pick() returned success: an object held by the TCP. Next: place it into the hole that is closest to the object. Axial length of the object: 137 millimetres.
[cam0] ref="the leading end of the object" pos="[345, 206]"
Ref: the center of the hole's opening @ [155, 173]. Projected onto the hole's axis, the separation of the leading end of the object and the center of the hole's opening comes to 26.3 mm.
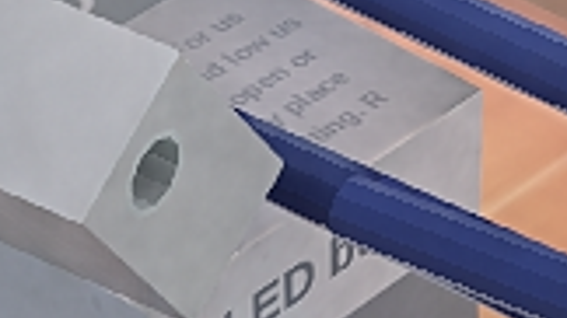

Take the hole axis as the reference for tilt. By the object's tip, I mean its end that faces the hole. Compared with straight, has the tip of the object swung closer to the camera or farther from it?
closer

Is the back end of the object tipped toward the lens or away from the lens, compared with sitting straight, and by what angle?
Away from the lens, 4°
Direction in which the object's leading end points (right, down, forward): [-0.90, -0.31, 0.30]
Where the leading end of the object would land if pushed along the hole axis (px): [167, 131]
